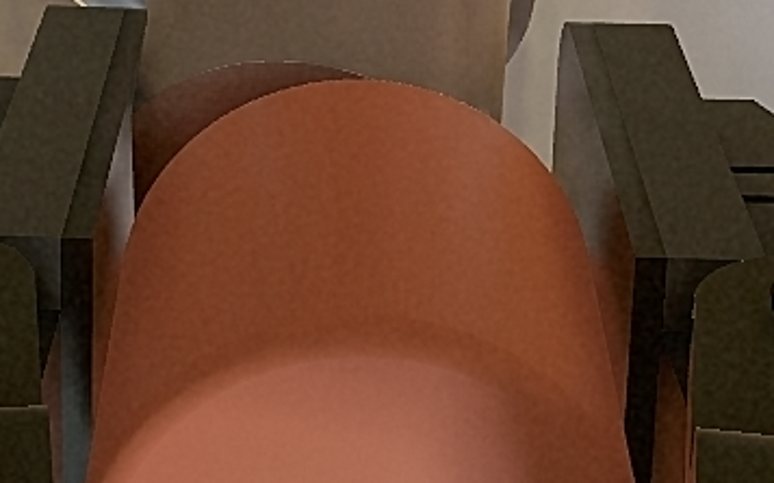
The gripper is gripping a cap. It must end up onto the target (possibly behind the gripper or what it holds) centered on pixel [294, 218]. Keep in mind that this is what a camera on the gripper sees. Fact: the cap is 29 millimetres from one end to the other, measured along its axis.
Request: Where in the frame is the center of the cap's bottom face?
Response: [355, 297]

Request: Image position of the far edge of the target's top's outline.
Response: [274, 361]

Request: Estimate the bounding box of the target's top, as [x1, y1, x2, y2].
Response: [95, 60, 496, 363]

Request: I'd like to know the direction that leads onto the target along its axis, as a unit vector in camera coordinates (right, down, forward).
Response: [0.12, -0.53, 0.84]

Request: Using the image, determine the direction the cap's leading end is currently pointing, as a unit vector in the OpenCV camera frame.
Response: [0.02, -0.27, 0.96]

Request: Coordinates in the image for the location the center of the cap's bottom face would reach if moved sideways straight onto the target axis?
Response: [281, 292]

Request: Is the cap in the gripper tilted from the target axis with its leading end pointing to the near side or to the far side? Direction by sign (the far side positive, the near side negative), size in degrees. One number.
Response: 17.2

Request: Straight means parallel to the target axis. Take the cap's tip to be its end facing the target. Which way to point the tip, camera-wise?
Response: Toward the camera.

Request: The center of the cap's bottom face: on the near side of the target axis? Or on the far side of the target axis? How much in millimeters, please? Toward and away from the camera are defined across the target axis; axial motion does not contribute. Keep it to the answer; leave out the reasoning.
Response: near side, 0.5 mm

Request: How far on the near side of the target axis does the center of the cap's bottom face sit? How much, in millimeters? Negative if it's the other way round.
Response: 0.5
